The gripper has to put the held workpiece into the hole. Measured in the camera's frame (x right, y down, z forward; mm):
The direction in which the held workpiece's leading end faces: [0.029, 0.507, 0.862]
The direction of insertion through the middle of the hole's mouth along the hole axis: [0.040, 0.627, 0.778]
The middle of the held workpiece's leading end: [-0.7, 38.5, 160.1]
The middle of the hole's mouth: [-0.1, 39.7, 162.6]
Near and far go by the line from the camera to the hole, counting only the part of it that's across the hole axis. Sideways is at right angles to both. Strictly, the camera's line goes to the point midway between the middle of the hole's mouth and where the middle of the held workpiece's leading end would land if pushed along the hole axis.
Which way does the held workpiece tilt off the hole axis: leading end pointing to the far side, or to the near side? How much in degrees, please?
far side, 8°

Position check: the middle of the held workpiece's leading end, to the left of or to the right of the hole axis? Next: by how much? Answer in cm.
left, 0.06 cm

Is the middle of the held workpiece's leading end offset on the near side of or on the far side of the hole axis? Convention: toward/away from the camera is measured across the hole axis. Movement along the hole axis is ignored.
near side
